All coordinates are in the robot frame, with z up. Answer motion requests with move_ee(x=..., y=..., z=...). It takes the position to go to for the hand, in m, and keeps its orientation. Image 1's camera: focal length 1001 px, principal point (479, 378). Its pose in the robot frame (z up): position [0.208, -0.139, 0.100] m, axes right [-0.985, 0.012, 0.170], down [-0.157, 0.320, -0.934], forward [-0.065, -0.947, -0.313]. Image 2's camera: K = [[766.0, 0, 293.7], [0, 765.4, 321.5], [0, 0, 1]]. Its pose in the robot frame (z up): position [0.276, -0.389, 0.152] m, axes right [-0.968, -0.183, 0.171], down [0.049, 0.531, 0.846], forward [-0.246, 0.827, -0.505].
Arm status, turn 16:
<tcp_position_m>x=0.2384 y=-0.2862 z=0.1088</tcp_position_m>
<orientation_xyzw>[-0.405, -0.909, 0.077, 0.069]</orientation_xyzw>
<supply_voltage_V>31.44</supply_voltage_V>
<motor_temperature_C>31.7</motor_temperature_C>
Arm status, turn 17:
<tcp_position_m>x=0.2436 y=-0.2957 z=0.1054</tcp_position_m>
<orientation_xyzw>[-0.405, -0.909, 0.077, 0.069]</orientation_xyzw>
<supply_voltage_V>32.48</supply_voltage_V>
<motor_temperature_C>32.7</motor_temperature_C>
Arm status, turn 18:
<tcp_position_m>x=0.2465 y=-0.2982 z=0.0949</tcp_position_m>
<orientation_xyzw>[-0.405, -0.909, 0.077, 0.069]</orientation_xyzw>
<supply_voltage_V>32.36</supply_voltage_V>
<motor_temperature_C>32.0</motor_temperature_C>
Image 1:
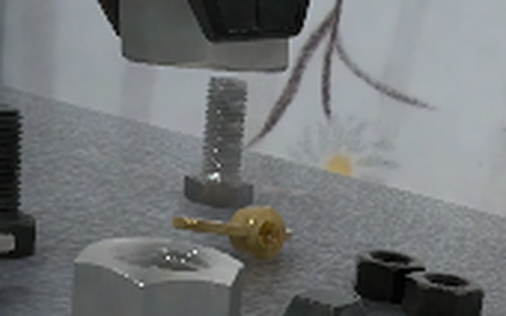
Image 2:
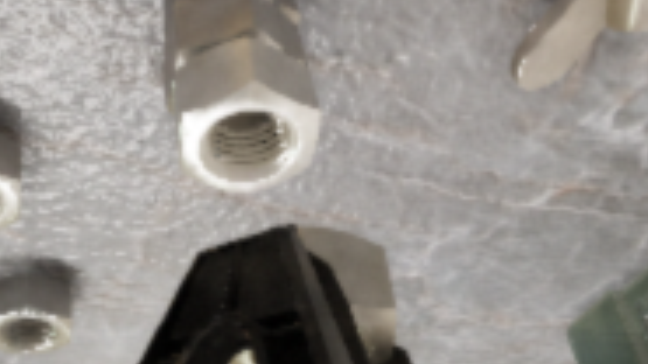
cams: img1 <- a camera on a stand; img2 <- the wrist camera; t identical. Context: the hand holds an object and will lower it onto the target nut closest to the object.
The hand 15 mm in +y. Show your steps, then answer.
Now at x=0.2465 y=-0.2982 z=0.0949
Move by x=0.0000 y=0.0150 z=0.0000
x: 0.2465 + 0.0000 = 0.2465
y: -0.2982 + 0.0150 = -0.2832
z: 0.0949 + 0.0000 = 0.0949
Final answer: move_ee(x=0.2465, y=-0.2832, z=0.0949)
